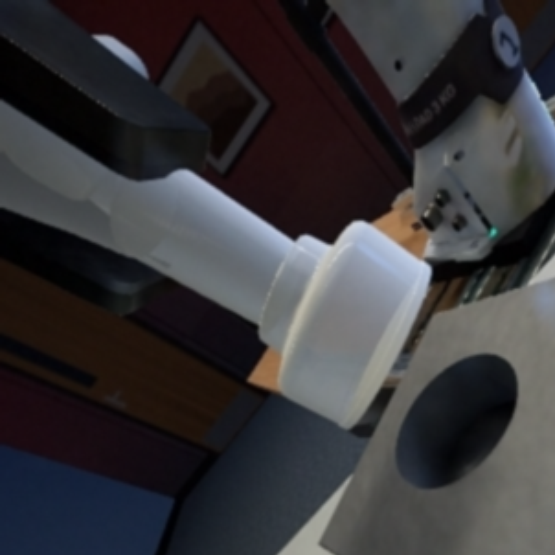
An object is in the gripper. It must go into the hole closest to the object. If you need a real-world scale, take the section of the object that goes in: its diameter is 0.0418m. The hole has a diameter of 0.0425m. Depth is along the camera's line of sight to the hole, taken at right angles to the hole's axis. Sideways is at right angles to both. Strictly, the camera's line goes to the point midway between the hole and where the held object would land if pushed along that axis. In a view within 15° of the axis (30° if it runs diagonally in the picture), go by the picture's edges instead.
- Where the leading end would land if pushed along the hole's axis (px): (447, 404)
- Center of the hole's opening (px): (450, 417)

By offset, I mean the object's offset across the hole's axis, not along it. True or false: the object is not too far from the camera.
False
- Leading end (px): (385, 350)

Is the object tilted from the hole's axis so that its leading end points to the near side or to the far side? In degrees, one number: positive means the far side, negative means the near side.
-14.2

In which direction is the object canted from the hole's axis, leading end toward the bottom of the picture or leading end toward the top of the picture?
Up

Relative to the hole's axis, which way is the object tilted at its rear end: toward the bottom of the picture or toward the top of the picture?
Down
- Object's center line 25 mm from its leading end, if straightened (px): (284, 263)
